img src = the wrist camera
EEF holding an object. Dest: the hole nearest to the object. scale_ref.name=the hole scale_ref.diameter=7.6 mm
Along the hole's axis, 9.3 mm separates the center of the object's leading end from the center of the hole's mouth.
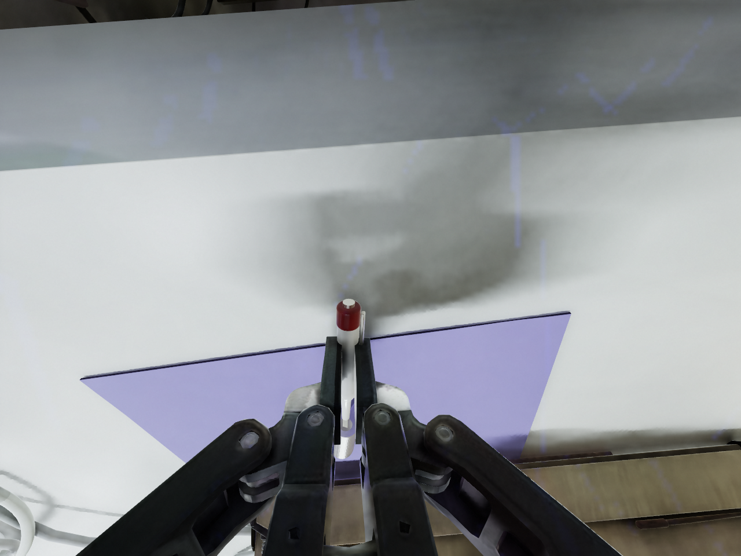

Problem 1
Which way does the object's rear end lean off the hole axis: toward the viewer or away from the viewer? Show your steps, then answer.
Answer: Leading end at (345, 426)
50 mm back along its center line: (347, 356)
If it were straight, that would be at (354, 368)
The difference has a component of 11.1 px away from the viewer
At about 1.85 px/mm, that's 11.1 / 1.85 = 6.0 mm
Its rear end leans asin(6.0 / 50) = 7° that way, so its leading end points toward the viewer
Answer: Away

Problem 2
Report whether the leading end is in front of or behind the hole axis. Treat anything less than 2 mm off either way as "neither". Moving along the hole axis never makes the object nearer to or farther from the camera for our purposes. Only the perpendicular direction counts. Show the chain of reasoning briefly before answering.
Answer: Leading end at (345, 426), hole at (345, 424)
Gap along the axis ≈ 9.3 mm
Pushed straight in, it lands at (344, 434)
Its miss has a component of 10.6 px toward the viewer
Scale that way ≈ 1.8 px/mm
Offset = 10.6 / 1.8 = 5.9 mm
Answer: In front
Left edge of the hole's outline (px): (339, 423)
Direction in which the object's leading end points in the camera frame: [-0.06, 0.88, 0.48]
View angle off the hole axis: 27°
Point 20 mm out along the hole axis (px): (348, 405)
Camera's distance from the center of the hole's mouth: 18.6 cm
